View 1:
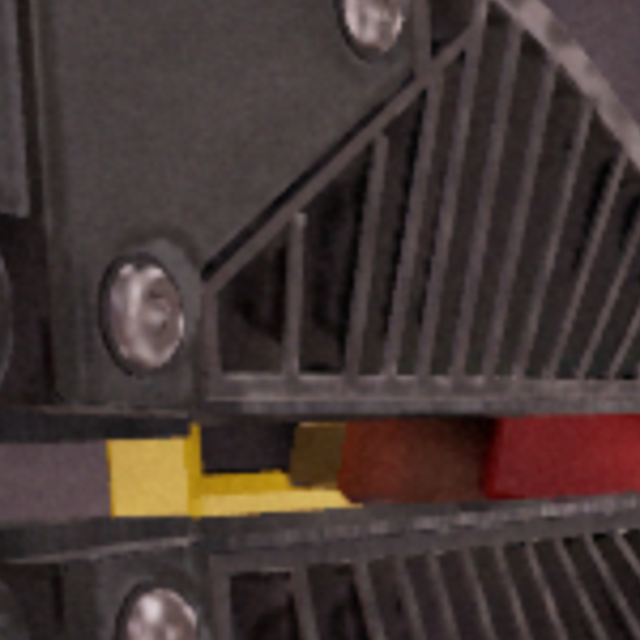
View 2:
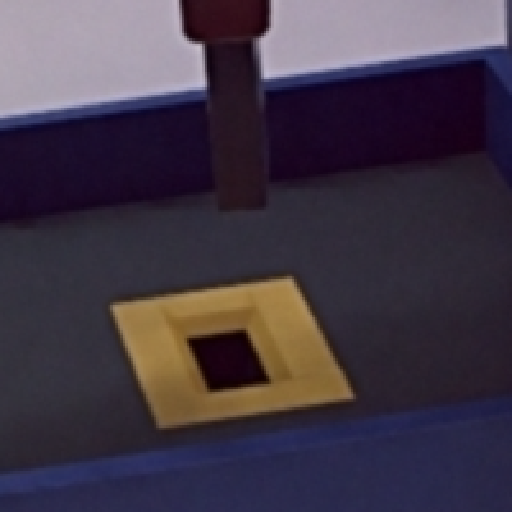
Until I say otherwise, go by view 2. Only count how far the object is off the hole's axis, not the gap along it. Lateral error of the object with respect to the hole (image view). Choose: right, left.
Right
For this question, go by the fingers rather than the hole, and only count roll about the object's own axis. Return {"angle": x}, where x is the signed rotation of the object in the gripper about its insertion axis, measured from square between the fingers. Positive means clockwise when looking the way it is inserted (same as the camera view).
{"angle": 12}
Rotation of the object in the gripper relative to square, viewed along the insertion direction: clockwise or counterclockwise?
Clockwise
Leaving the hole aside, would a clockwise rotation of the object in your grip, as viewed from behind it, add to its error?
Yes
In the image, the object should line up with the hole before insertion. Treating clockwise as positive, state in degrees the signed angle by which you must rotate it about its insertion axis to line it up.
-13°
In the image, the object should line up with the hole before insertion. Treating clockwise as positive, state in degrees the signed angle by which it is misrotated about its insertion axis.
+13°
